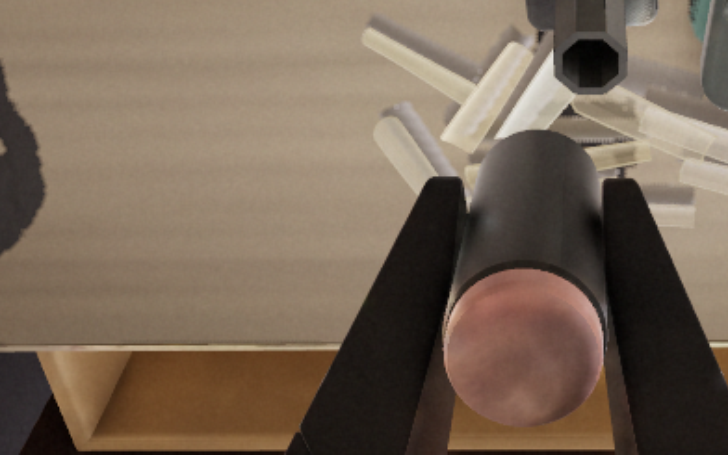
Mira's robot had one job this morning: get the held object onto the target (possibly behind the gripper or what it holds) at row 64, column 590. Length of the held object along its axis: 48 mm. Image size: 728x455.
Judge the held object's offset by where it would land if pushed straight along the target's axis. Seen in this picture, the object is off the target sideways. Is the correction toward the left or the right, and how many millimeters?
Toward the right, 7 mm

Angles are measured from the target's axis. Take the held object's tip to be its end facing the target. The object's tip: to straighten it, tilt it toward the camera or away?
Toward, by 18°.

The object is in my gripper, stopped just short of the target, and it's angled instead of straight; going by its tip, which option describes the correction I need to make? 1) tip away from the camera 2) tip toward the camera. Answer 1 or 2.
2
